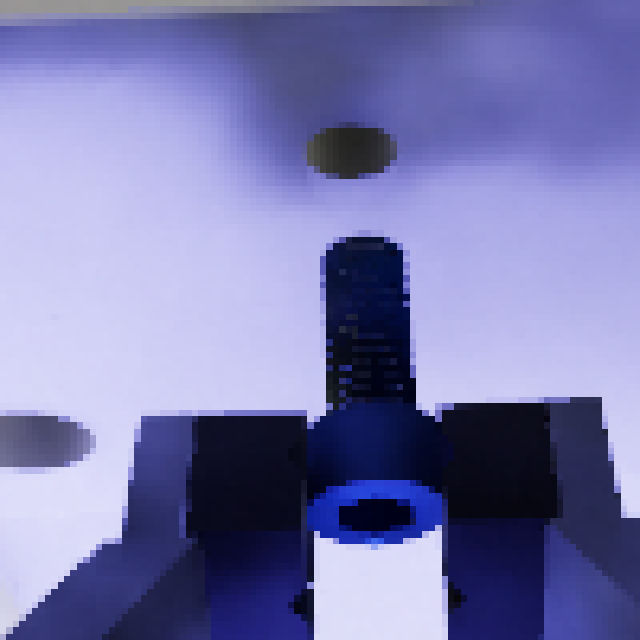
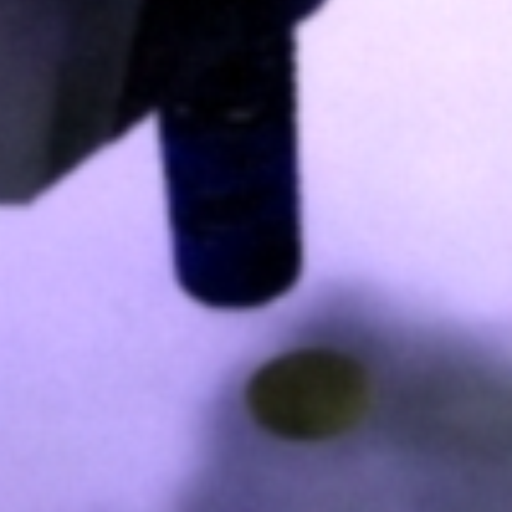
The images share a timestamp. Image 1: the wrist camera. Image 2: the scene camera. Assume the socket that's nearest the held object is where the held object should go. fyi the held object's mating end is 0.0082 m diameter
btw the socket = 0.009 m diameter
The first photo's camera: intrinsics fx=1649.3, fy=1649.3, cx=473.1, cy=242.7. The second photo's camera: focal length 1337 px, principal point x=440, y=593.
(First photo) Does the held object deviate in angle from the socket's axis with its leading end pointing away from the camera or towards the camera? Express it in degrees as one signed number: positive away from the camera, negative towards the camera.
4

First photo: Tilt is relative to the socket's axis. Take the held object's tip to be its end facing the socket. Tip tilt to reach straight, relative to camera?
4° toward the camera.

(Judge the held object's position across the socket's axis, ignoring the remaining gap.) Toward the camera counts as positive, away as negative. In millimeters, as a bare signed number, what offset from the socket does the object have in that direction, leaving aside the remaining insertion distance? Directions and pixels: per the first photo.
-4.4
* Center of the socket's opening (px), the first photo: x=351, y=153
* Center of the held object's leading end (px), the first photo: x=363, y=255
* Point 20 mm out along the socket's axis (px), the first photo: x=360, y=330
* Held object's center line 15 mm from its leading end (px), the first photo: x=369, y=387
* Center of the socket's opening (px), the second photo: x=310, y=392
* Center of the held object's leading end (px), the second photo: x=239, y=271
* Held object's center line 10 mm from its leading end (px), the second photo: x=229, y=139
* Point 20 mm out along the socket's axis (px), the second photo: x=284, y=142
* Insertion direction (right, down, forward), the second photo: [0.00, 0.61, 0.79]
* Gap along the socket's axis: 9.2 mm
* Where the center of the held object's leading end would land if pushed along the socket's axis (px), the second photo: x=254, y=374
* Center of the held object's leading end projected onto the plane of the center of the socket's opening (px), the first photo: x=359, y=178
